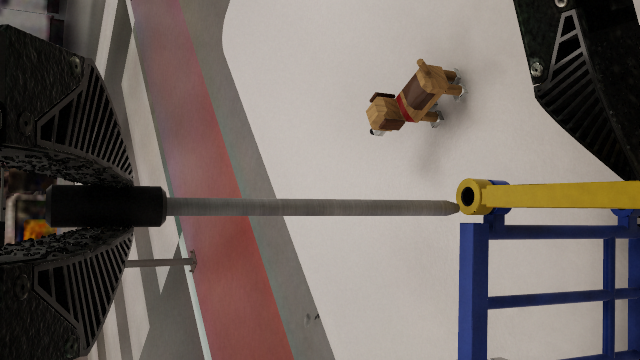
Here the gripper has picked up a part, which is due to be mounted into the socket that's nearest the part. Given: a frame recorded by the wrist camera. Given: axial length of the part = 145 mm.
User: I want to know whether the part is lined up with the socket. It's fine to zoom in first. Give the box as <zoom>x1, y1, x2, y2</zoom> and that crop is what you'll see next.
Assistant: <zoom>380, 140, 510, 270</zoom>
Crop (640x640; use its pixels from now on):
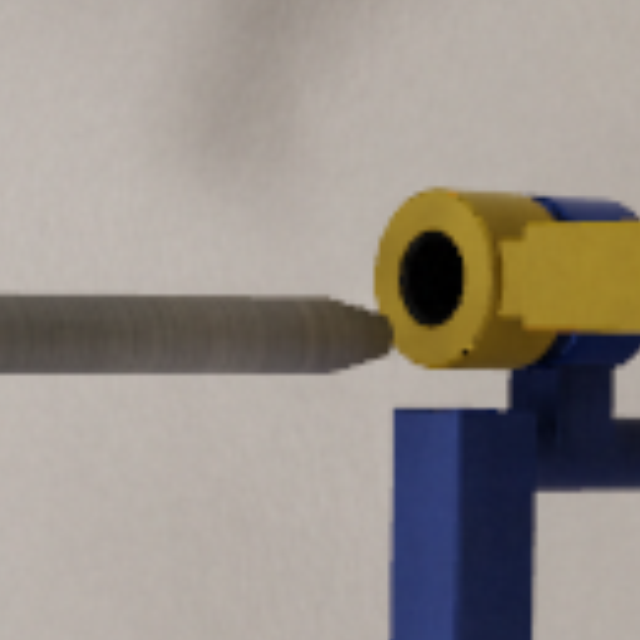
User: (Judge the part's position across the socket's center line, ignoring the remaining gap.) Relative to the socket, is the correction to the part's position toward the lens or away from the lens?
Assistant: Toward the lens
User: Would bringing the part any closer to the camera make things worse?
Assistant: No
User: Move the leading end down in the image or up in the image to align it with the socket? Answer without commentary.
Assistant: up
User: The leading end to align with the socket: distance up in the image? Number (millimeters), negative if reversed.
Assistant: 5
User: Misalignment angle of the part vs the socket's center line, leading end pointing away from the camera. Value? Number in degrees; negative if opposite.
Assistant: -7
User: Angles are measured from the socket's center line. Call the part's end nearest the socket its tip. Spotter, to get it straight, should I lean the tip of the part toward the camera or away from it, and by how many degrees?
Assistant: Away from the camera, 7°
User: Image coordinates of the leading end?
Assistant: [381, 335]
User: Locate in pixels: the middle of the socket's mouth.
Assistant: [431, 278]
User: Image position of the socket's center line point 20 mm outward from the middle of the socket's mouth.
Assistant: [224, 271]
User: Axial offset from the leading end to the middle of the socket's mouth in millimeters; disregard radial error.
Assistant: 3 mm
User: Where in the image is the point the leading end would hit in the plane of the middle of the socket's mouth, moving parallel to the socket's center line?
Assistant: [408, 336]
